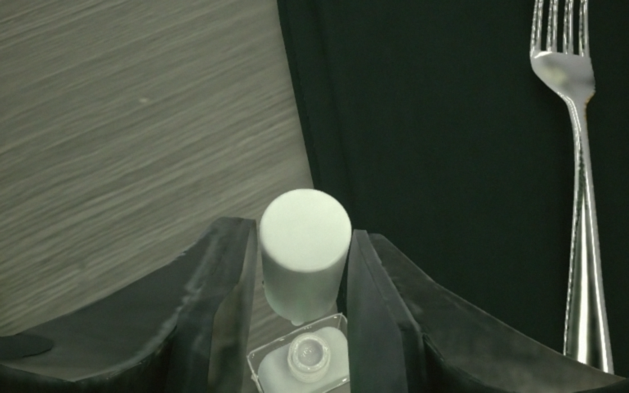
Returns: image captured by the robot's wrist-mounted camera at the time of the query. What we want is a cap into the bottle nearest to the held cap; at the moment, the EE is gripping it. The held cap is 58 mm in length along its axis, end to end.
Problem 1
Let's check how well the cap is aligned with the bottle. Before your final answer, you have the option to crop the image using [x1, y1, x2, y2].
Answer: [250, 280, 360, 390]
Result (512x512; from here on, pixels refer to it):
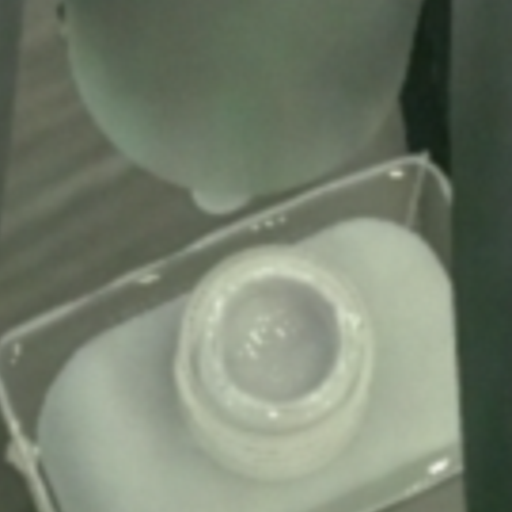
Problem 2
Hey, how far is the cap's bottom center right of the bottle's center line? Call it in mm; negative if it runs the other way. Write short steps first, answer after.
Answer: Bottom at (226, 192), bottle at (277, 336)
Gap along the axis ≈ 18.3 mm
Pushed straight in, it lands at (224, 277)
Its miss has a component of 53.1 px left
Scale that way ≈ 16.91 px/mm
Offset = 53.1 / 16.91 = 3.1 mm
So: -3.1
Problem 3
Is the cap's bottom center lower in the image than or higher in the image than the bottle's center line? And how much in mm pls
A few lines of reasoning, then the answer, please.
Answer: Bottom at (226, 192), bottle at (277, 336)
Gap along the axis ≈ 18.3 mm
Pushed straight in, it lands at (224, 277)
Its miss has a component of 59.2 px up in the image
Scale that way ≈ 17.0 px/mm
Offset = 59.2 / 17.0 = 3.5 mm
So: 3.5 mm higher
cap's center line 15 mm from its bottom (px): (233, 108)
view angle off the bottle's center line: 13°
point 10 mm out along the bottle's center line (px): (281, 295)
